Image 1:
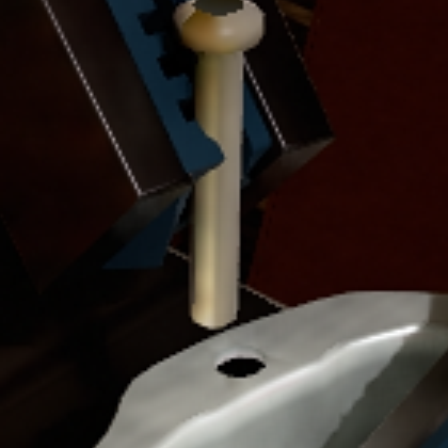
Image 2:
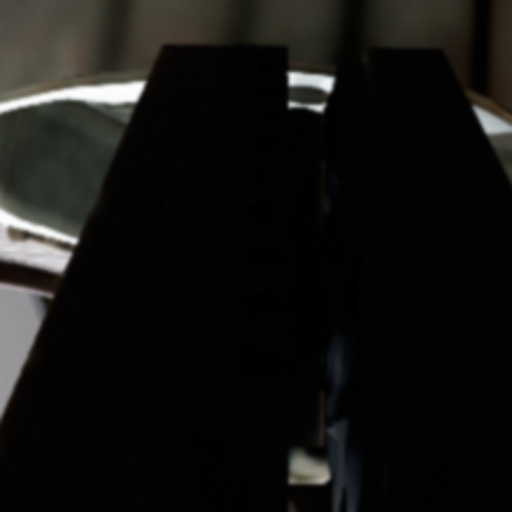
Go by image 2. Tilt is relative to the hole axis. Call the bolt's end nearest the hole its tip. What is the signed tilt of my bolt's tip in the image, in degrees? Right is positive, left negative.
-5°
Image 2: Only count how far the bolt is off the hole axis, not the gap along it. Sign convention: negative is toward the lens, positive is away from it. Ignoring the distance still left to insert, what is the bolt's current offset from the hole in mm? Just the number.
-3.3
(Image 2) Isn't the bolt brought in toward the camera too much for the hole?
Yes
